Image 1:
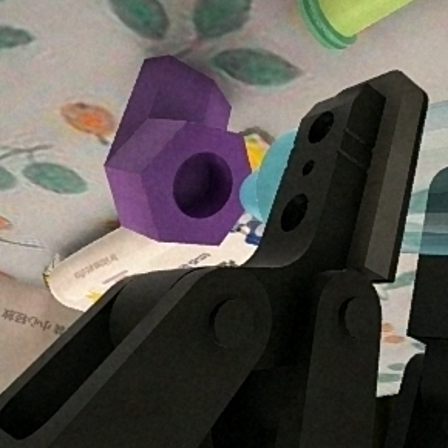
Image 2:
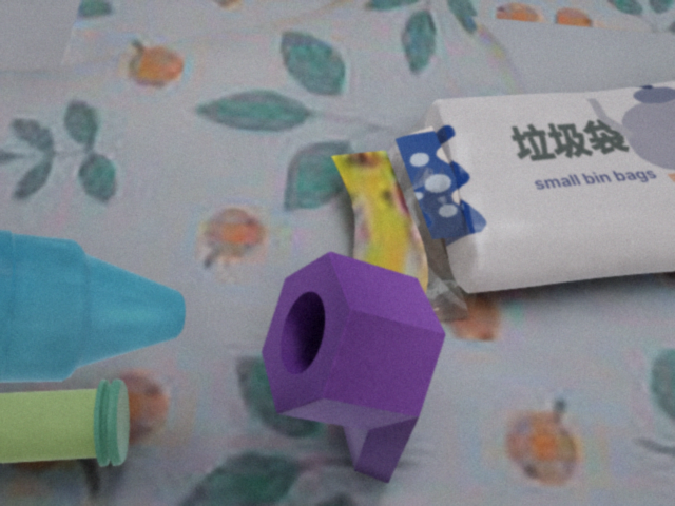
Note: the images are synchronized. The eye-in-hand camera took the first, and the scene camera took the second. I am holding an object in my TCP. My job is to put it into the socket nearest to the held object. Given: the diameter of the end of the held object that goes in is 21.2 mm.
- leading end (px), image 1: (255, 194)
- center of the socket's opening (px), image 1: (204, 185)
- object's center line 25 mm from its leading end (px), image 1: (308, 189)
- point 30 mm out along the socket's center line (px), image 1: (254, 196)
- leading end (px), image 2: (179, 314)
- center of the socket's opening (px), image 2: (302, 332)
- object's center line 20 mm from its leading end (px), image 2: (93, 310)
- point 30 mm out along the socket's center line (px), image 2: (197, 307)
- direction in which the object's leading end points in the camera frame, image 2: [0.88, 0.08, 0.47]
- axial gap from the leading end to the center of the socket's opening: 34.7 mm
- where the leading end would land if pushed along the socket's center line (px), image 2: (303, 343)
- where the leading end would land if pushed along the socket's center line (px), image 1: (196, 181)

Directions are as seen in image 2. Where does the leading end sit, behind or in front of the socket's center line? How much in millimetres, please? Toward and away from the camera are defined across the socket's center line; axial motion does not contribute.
1.9 mm in front

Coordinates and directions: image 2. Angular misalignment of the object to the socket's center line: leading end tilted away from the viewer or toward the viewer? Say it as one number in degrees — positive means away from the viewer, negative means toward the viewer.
-2

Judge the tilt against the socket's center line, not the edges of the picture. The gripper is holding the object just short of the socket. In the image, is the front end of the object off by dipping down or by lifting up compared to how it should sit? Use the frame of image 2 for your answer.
up

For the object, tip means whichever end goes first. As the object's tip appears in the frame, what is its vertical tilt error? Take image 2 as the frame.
Tip tilted up

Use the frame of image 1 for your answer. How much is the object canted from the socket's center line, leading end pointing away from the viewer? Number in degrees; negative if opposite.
+5

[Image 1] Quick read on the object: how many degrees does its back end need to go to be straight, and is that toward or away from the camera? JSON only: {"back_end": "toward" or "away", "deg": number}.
{"back_end": "away", "deg": 5}
